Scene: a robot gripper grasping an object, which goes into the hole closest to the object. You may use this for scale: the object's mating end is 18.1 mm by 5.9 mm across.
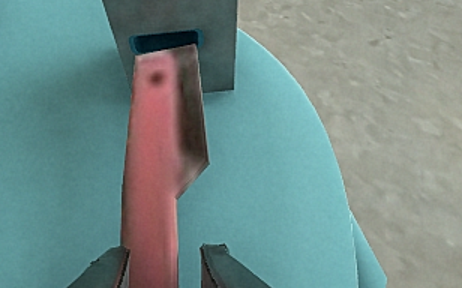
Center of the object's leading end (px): [166, 51]
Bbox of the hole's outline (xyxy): [132, 29, 199, 52]
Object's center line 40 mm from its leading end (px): [171, 215]
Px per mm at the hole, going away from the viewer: 2.2
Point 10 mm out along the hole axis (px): [167, 68]
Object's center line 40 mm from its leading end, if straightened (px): [172, 209]
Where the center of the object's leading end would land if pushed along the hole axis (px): [165, 37]
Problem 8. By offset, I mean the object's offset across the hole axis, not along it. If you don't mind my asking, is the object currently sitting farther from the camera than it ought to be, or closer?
closer
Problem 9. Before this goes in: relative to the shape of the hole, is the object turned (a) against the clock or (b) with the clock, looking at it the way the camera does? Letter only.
a
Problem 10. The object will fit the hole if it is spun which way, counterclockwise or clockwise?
clockwise
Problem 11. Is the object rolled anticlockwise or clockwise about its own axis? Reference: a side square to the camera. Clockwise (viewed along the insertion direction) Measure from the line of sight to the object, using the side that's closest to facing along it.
Anticlockwise
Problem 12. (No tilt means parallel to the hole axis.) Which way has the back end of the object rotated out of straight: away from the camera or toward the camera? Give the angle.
Away from the camera, 7°
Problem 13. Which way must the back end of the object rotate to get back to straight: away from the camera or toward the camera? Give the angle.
Toward the camera, 7°
